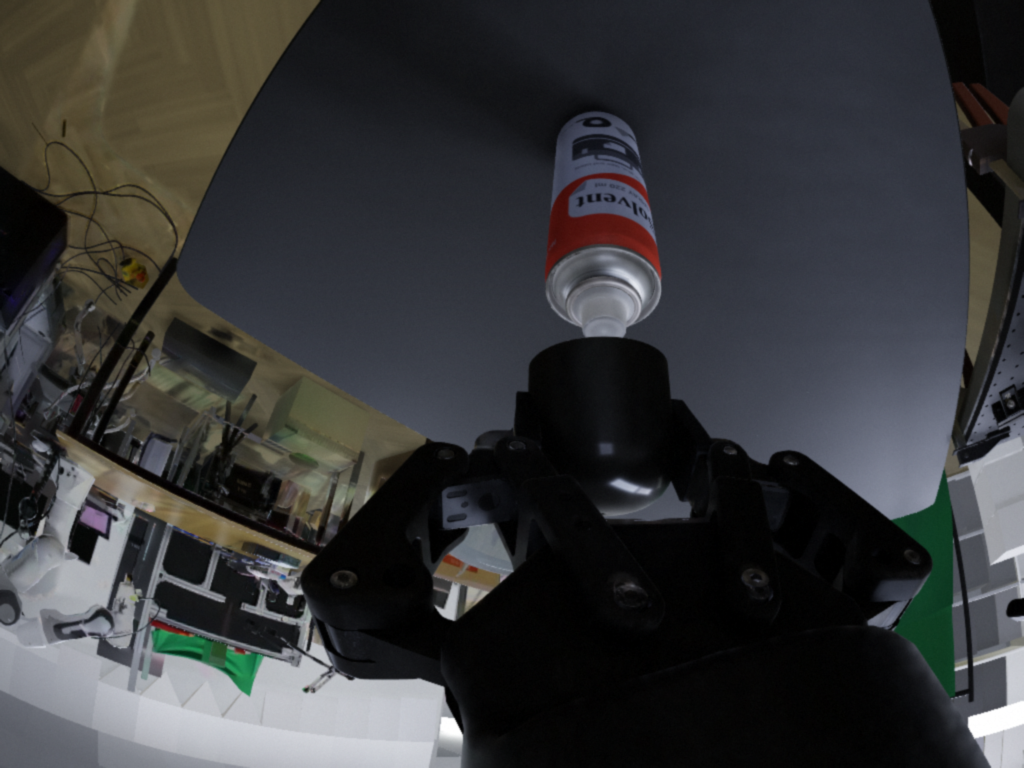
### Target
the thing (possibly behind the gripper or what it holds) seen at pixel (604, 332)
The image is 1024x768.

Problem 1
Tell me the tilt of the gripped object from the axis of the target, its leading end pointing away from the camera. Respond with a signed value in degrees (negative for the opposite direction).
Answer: -11
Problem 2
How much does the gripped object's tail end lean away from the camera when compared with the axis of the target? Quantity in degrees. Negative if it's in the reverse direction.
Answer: +11
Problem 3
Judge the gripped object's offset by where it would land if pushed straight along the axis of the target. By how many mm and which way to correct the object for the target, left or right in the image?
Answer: 2.4 mm right
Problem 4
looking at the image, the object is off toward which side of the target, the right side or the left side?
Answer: the left side
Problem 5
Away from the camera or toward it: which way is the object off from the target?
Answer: toward
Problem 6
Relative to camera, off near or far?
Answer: Near
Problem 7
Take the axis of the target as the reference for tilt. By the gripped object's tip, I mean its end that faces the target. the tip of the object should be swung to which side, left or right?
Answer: right
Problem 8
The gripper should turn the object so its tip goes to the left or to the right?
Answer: So the tip goes to the right.
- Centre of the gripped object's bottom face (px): (598, 370)
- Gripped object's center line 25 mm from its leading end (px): (600, 434)
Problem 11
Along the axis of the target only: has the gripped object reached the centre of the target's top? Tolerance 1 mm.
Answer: No
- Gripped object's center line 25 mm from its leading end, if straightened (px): (597, 429)
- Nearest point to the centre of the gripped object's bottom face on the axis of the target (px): (604, 372)
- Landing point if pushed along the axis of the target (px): (598, 329)
